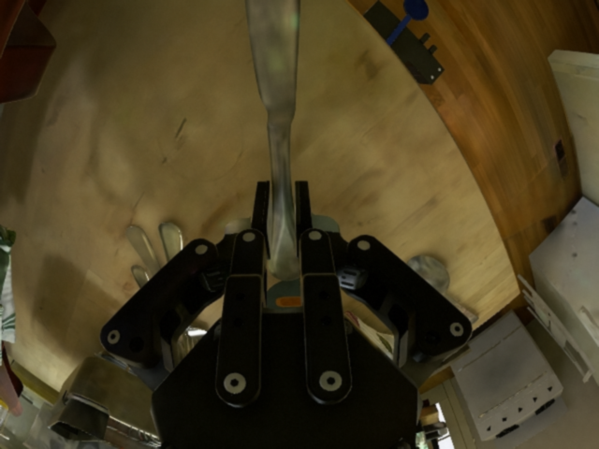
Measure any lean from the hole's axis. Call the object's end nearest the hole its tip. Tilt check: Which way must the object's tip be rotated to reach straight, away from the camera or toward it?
The tip must be rotated 12° toward the camera.

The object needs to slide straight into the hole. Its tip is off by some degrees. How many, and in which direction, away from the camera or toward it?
12 degrees, away from the camera.

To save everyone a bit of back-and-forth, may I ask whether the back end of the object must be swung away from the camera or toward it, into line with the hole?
Away

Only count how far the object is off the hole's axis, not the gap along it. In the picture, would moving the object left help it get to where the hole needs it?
No

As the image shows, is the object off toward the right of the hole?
No

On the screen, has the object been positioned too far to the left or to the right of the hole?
It has been positioned too far to the left.

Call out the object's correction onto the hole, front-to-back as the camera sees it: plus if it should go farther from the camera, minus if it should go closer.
-11 mm

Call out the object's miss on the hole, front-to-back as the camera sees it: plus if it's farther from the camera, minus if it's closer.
+11 mm
